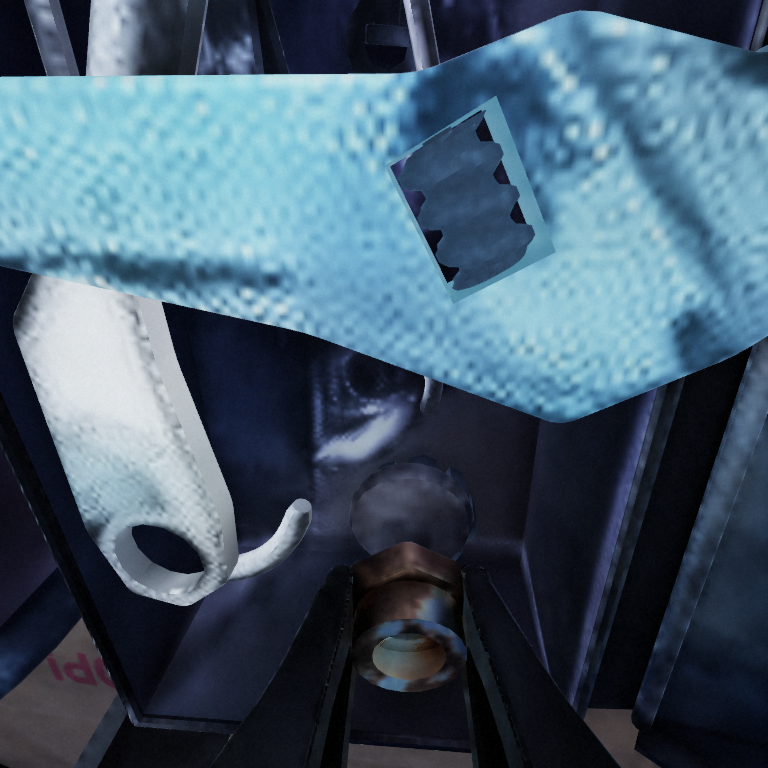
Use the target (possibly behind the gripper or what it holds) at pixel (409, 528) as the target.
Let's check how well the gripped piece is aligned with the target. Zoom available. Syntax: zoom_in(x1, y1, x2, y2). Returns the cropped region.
zoom_in(280, 420, 570, 710)
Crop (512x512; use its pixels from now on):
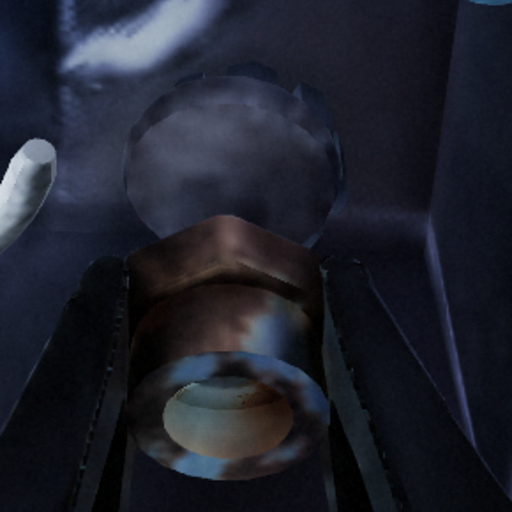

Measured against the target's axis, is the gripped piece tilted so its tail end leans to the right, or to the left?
right

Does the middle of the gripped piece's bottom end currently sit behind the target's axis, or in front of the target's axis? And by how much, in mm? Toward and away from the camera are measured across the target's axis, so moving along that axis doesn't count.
behind, 2 mm

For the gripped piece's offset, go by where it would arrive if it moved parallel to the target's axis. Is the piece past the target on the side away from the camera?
Yes

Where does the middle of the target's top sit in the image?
(228, 191)

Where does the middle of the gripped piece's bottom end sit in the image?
(223, 292)

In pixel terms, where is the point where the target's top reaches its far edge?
(224, 267)

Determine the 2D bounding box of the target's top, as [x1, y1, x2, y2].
[124, 107, 334, 266]

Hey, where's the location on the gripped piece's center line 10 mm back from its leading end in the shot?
(226, 366)

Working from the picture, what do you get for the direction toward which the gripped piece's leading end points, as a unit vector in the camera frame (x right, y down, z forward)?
[0.02, -0.43, 0.90]

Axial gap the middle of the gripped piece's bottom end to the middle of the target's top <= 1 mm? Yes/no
no

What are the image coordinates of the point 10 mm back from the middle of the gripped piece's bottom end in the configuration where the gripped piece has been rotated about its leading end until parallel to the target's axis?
(219, 366)

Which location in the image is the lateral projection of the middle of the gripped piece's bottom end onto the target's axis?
(223, 281)
